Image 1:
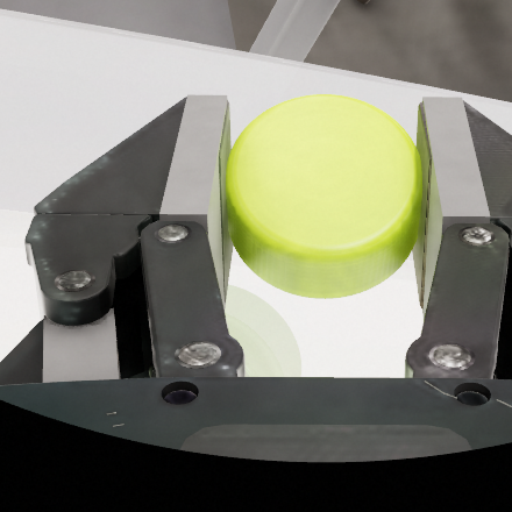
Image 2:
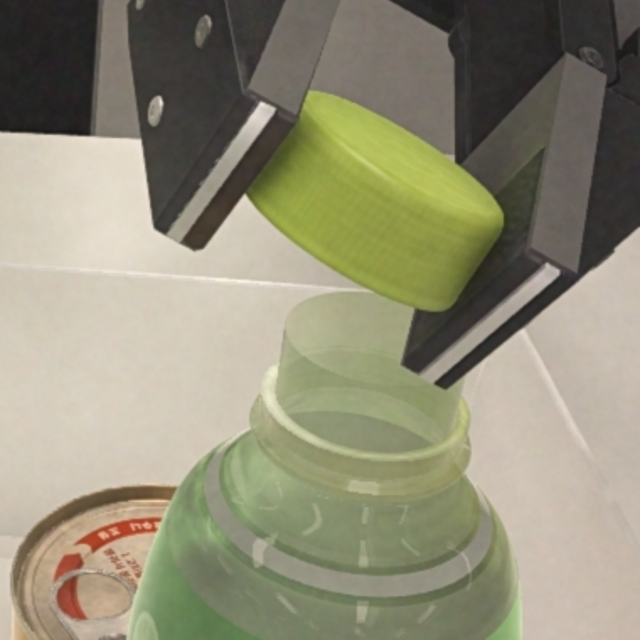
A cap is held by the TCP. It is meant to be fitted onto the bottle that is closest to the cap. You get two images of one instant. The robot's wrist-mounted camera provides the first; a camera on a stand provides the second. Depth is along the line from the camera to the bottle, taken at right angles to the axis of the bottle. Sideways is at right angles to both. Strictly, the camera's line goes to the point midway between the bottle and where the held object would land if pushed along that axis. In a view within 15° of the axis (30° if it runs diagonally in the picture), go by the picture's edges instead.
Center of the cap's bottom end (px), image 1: (324, 213)
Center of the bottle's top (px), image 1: (227, 351)
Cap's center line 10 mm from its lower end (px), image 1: (324, 177)
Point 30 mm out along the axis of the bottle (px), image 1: (302, 248)
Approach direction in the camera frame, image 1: [-0.41, 0.56, 0.72]
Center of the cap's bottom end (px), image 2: (346, 236)
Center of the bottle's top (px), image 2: (376, 335)
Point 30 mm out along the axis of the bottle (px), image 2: (415, 134)
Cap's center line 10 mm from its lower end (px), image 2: (391, 167)
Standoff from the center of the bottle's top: 0.0214 m
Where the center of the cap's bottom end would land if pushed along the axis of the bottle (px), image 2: (321, 383)
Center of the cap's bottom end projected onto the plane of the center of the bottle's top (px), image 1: (272, 285)
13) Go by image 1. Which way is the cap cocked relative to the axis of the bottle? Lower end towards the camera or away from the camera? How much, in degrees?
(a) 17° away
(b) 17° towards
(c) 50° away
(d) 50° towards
a
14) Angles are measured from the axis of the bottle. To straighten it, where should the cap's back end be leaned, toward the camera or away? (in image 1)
It should be leaned away from the camera.
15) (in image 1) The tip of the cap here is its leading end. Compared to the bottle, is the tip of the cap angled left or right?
Right.
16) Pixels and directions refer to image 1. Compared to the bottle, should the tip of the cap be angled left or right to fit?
Left.
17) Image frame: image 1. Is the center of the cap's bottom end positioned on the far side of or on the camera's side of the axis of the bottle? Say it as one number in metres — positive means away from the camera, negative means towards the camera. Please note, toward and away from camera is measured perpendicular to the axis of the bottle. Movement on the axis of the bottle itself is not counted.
0.0164
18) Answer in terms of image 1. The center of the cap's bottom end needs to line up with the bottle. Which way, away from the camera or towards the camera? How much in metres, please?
0.0164 m towards
